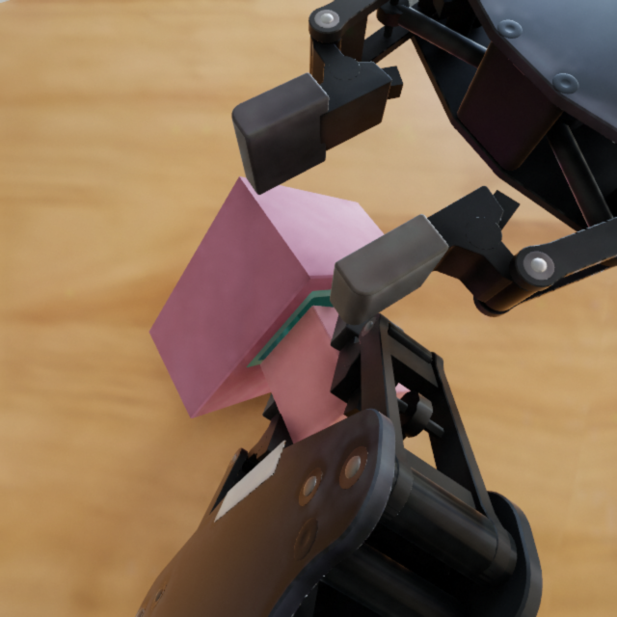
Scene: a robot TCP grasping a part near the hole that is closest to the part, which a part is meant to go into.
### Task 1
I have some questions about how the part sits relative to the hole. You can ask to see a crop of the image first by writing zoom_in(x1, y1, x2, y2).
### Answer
zoom_in(180, 240, 410, 470)
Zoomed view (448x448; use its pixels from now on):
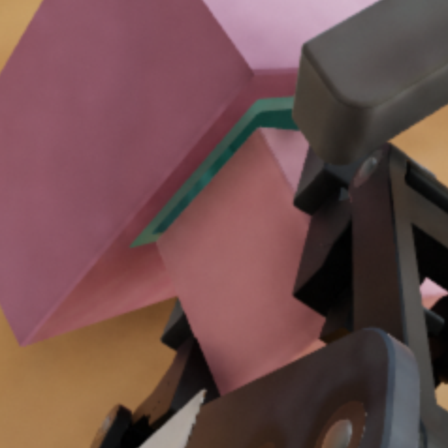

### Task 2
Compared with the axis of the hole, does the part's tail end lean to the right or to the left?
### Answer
left

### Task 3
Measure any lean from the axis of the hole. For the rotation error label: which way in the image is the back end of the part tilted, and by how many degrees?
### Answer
Left, 6°

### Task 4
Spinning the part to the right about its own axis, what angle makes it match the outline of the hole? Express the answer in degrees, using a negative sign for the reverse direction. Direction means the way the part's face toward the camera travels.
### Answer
0

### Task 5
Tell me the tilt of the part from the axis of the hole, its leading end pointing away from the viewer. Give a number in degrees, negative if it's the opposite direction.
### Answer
9

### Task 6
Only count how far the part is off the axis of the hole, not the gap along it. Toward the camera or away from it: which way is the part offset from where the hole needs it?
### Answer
Toward

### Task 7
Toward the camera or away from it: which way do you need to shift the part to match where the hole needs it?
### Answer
Away
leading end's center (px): [270, 188]
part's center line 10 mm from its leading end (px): [296, 238]
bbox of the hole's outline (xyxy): [150, 101, 374, 235]
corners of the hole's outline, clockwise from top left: [258, 111], [374, 101], [269, 206], [150, 235]
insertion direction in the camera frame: [-0.52, -0.77, 0.36]
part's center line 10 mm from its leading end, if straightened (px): [303, 237]
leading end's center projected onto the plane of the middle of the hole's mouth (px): [256, 166]
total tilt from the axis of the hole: 10 degrees
